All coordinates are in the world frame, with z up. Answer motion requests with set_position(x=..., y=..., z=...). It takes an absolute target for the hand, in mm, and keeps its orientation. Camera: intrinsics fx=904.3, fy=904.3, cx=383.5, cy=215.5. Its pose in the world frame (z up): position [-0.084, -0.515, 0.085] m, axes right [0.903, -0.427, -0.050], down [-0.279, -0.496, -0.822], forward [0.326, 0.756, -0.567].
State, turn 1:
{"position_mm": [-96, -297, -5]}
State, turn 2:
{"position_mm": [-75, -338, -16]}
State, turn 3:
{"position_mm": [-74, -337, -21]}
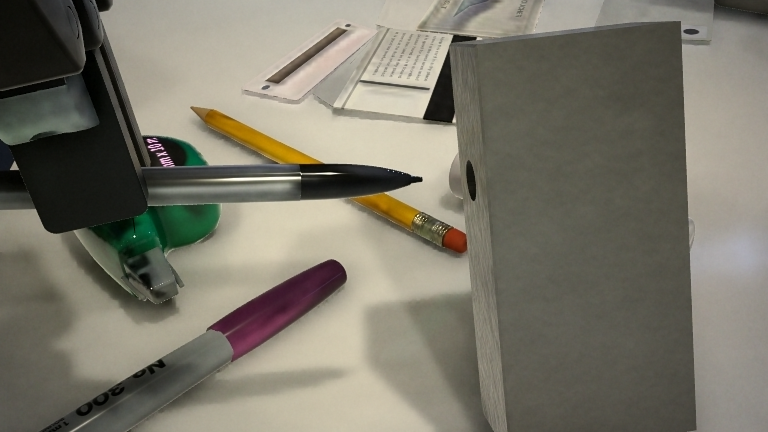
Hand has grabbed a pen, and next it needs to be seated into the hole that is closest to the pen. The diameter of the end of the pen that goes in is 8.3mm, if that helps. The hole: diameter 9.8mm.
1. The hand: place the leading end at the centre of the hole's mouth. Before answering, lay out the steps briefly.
Now at [-74, -337, -21]
Move by [11, -3, -2]
x: -74 + 11 = -63
y: -337 - 3 = -340
z: -21 - 2 = -23
Answer: set_position(x=-63, y=-340, z=-23)
